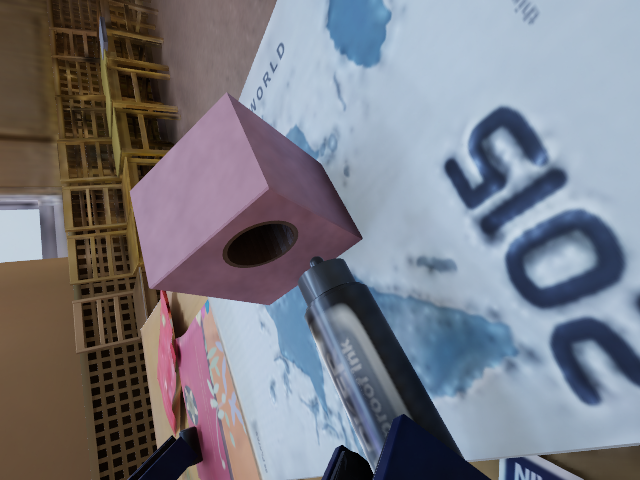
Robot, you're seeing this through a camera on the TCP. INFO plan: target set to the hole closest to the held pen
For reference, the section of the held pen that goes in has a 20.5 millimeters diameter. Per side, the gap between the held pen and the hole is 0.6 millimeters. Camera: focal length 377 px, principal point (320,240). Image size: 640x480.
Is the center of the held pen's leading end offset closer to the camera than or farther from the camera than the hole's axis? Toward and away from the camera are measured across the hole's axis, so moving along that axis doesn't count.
farther
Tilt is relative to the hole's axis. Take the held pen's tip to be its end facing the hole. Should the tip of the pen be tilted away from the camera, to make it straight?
Yes
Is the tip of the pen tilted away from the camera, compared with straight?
No
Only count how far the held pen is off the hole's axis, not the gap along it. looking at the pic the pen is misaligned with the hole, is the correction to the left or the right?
to the left
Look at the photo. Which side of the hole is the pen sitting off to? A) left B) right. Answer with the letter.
B
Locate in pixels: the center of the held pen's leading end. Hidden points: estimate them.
(313,257)
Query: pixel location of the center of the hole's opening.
(261,245)
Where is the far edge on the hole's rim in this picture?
(269,260)
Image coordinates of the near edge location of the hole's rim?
(252,228)
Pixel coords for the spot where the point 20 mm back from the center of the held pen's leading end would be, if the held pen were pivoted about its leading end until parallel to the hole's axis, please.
(340,315)
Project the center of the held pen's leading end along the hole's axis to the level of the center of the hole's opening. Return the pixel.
(302,232)
